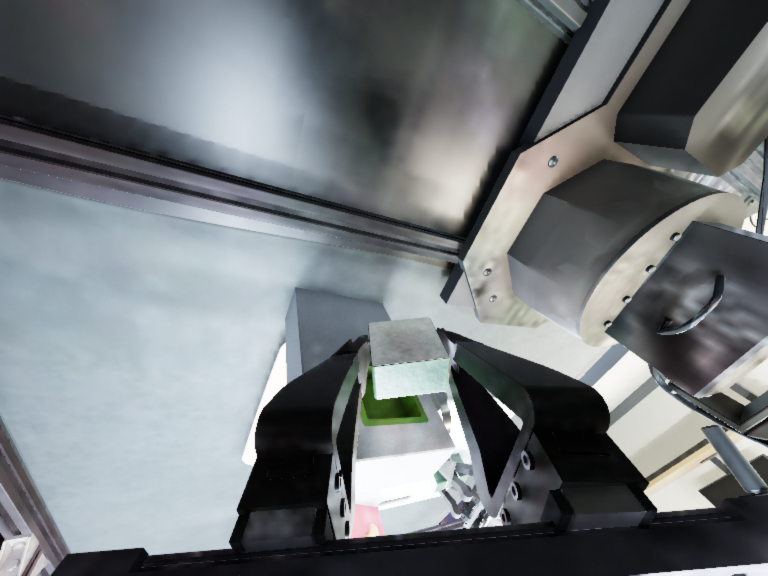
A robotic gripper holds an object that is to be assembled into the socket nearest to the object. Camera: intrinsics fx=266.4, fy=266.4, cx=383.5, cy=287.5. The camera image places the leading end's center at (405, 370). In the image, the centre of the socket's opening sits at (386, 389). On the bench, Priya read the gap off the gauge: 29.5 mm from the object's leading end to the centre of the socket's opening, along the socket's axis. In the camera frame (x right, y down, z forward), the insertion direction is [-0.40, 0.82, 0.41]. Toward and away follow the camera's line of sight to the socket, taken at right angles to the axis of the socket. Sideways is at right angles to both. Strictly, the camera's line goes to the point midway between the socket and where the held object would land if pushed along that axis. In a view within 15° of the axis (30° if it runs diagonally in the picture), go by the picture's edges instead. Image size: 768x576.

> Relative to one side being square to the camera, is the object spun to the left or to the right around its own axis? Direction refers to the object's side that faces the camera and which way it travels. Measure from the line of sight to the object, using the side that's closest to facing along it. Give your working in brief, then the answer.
Across its leading end, its midline runs from (372, 373) to (437, 366)
Square to the camera, that would run from (372, 370) to (438, 369)
So it's rolled about 9° to the right
Answer: Right
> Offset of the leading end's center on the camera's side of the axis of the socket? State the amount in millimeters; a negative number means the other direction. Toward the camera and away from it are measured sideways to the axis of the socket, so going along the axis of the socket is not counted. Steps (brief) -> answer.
Leading end at (405, 370), socket at (386, 389)
Gap along the axis ≈ 29.5 mm
Pushed straight in, it lands at (383, 404)
Its miss has a component of 13.1 px nearer to the camera
Scale that way ≈ 1.19 px/mm
Offset = 13.1 / 1.19 = 11.0 mm
Answer: +11.0
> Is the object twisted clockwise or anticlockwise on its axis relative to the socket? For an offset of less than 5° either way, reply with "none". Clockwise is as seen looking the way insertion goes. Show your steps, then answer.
Across its leading end, its midline runs from (372, 373) to (437, 366)
Matched to the socket, that would run from (373, 379) to (434, 361)
So it's rolled about 14° clockwise
Answer: Clockwise
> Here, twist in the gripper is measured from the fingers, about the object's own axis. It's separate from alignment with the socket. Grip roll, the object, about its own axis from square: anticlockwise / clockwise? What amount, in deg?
3° anticlockwise
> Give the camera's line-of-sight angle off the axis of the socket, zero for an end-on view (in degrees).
47
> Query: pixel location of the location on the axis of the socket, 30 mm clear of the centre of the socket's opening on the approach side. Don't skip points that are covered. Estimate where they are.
(406, 356)
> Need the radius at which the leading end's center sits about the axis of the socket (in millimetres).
11.6
